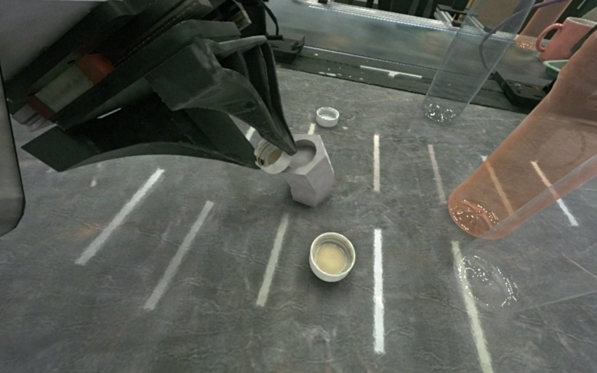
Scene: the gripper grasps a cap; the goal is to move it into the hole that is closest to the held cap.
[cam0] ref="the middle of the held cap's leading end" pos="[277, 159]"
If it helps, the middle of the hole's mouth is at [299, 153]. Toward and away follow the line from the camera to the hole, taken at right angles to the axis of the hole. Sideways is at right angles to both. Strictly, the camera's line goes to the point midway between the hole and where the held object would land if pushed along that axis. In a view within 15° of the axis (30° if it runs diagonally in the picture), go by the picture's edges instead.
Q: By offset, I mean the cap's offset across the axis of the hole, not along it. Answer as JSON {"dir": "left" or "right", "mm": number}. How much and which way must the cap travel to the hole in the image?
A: {"dir": "right", "mm": 19.0}

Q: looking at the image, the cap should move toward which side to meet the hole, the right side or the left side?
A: the right side

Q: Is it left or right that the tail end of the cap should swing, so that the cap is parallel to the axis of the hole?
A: Right

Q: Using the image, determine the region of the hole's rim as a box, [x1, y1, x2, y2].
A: [283, 139, 316, 167]

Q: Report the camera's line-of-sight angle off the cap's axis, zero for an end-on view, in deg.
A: 43°

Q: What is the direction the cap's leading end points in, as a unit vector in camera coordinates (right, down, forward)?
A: [0.37, 0.37, 0.85]

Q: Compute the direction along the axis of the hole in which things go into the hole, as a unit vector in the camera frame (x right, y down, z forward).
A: [0.28, 0.48, 0.83]

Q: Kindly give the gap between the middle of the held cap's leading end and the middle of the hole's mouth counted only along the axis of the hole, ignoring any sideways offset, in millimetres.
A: 3.4 mm

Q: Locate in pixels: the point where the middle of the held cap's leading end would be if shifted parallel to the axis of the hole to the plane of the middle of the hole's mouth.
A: [279, 161]

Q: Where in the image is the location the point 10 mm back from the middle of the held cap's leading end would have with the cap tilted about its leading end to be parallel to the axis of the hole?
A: [272, 152]
